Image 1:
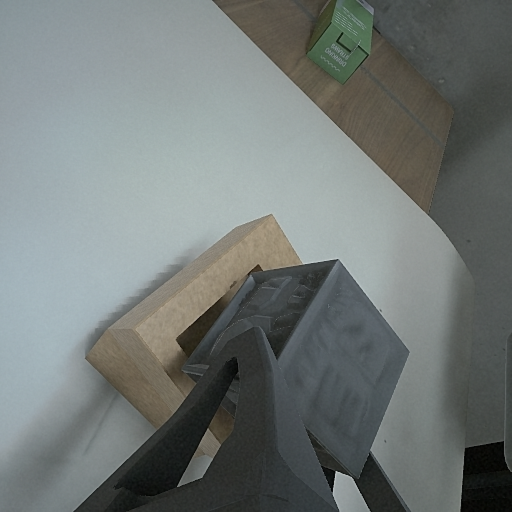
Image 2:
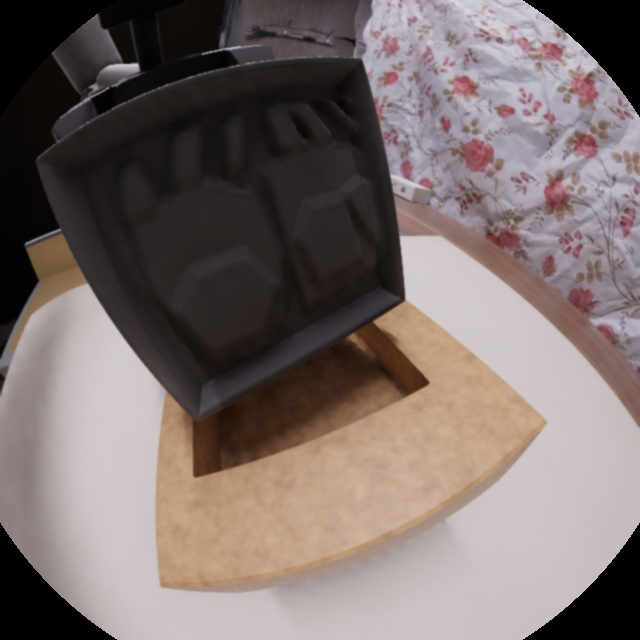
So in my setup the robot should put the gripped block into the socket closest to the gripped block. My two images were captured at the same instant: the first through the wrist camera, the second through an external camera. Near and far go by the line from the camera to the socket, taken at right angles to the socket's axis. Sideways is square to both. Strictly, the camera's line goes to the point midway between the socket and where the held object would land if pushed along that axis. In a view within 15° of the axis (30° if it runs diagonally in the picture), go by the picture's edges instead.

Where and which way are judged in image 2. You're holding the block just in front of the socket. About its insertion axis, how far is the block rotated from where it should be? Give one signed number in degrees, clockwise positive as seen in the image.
-11°
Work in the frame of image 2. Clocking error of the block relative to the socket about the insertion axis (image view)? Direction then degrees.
CCW 11 deg
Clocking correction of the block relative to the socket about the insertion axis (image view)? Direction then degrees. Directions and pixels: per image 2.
CW 11 deg
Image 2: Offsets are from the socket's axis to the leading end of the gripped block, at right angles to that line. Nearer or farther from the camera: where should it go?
nearer
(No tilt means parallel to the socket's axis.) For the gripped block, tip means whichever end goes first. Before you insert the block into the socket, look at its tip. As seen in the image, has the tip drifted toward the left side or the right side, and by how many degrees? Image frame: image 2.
The right side, 2 degrees
